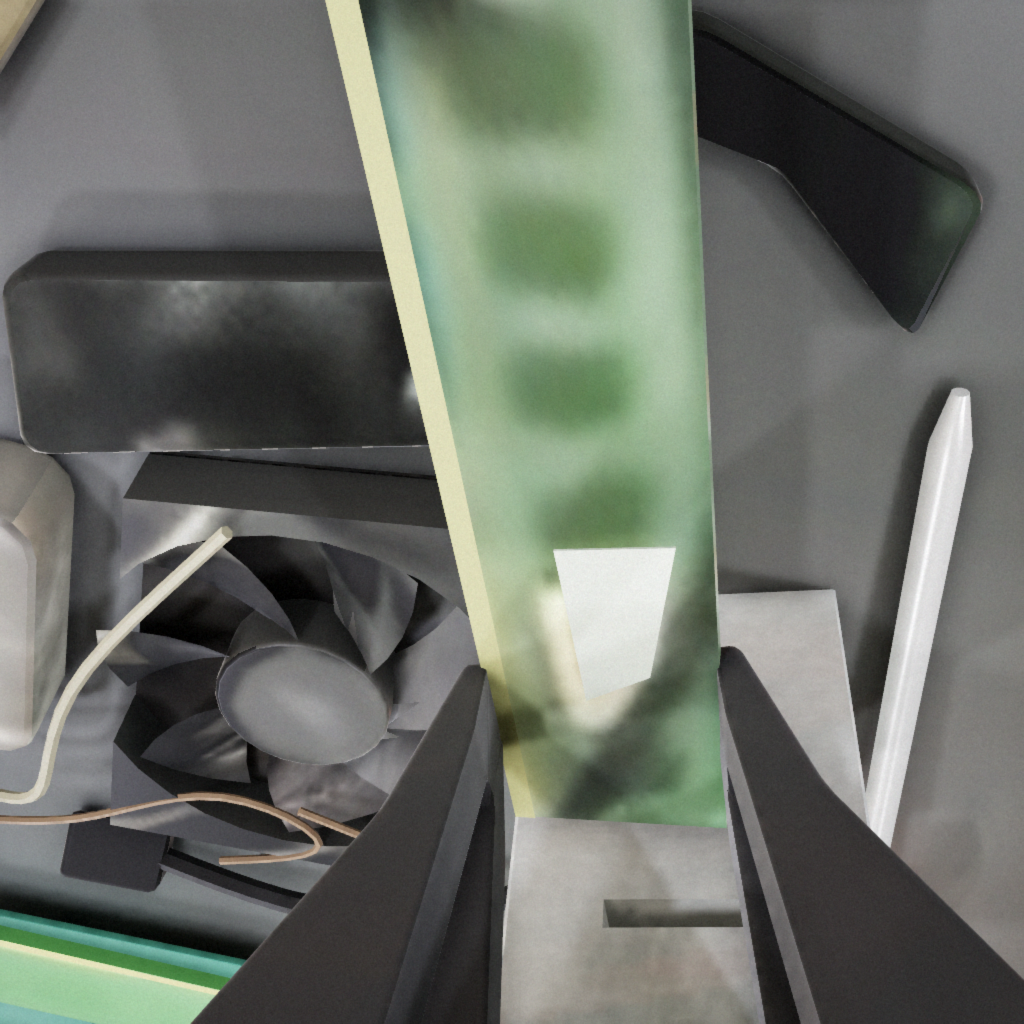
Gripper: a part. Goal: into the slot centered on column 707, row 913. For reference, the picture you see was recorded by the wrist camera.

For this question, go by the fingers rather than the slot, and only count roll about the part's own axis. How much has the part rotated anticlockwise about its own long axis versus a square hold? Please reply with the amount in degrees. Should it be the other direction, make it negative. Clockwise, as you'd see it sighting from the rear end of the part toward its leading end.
-8

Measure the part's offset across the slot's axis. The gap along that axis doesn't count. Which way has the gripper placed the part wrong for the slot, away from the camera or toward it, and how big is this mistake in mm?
Away from the camera, 7.6 mm.

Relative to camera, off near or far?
Far

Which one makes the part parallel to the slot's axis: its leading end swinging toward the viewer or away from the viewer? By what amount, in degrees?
0 deg

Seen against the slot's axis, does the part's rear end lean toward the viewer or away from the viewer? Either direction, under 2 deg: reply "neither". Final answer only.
neither

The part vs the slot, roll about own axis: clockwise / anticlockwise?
Clockwise

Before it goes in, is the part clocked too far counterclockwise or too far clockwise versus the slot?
clockwise

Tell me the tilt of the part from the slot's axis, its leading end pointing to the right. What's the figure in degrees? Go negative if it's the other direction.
-1

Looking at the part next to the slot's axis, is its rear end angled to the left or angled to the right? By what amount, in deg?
Right, 1 deg
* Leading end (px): (620, 811)
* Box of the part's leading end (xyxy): [515, 793, 727, 829]
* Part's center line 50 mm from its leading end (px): (584, 553)
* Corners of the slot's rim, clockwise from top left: (603, 899), (813, 899), (816, 928), (602, 927)
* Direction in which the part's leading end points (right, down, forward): [0.14, 0.76, 0.64]
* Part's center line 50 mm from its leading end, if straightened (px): (577, 555)
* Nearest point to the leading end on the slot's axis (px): (701, 848)
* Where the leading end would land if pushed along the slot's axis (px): (631, 875)
